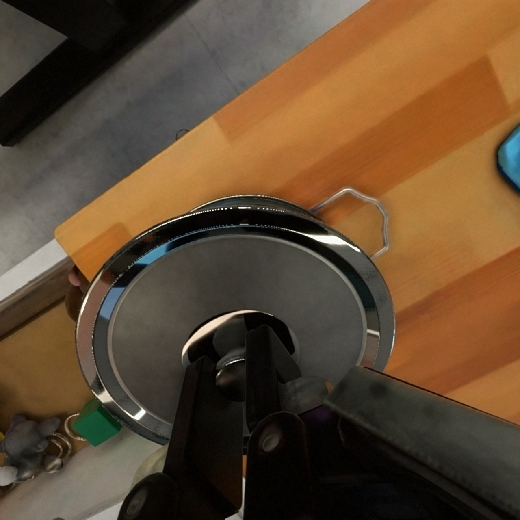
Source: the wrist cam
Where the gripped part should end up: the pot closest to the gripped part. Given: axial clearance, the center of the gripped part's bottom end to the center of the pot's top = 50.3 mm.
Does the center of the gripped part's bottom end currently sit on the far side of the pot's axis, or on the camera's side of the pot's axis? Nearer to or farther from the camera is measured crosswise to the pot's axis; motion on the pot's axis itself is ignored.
camera's side

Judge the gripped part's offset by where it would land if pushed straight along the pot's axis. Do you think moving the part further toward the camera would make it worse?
Yes

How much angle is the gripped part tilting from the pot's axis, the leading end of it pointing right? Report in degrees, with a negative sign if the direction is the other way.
-10

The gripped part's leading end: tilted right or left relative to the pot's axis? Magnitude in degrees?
left, 10 deg

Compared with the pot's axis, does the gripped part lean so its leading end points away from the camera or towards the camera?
towards

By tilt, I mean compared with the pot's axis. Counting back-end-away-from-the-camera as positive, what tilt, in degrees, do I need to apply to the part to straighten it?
-11 degrees
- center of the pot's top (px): (250, 304)
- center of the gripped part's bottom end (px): (241, 349)
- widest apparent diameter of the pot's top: 220 px
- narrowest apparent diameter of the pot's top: 202 px
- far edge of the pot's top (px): (233, 397)
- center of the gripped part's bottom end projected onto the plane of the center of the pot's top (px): (251, 293)
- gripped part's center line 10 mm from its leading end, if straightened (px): (238, 366)
